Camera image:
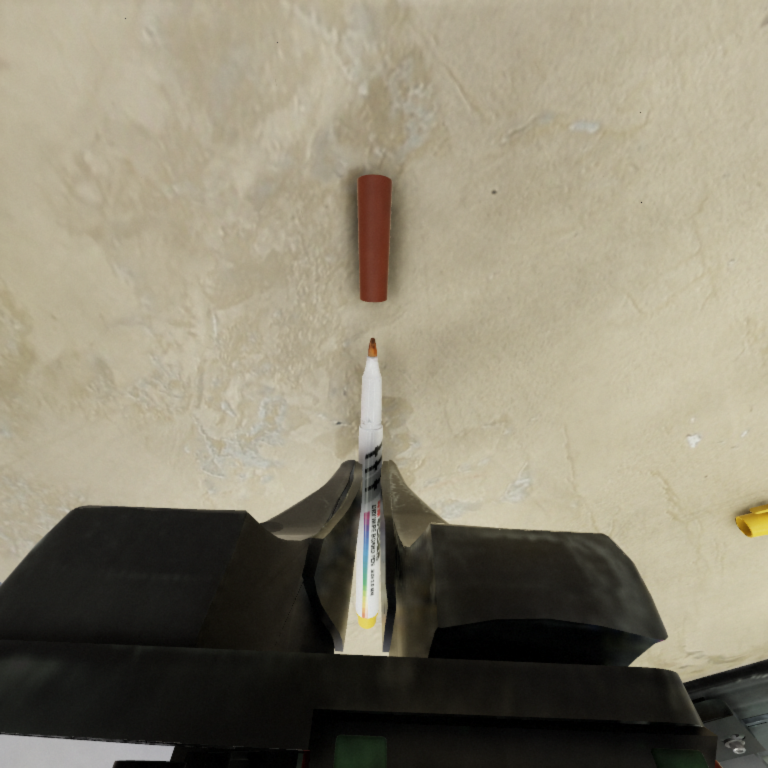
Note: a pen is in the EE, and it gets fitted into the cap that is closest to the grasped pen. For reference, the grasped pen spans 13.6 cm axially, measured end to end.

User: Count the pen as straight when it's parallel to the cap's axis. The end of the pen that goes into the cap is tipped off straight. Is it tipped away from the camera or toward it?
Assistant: away
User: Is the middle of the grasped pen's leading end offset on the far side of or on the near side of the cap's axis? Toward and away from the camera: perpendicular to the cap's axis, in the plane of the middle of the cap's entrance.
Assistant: near side
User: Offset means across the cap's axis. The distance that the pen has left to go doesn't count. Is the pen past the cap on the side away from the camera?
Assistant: No
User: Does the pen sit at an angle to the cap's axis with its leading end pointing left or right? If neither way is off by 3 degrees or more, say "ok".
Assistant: ok
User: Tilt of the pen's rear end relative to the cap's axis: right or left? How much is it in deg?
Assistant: left, 0.5 degrees
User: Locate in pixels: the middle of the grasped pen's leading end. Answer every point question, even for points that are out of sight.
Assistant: (372, 337)
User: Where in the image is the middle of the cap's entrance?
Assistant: (373, 299)
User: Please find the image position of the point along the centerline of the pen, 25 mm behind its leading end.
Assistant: (371, 399)
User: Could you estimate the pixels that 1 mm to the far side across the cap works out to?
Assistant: 0.6
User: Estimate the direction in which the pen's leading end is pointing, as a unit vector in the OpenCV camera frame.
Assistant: [0.03, -0.97, -0.23]
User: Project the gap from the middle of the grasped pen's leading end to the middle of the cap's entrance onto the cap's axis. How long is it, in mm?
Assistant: 13 mm
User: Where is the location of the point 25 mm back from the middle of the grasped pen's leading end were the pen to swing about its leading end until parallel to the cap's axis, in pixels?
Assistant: (372, 393)
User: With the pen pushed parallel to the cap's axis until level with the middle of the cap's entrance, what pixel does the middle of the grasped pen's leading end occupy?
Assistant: (373, 304)
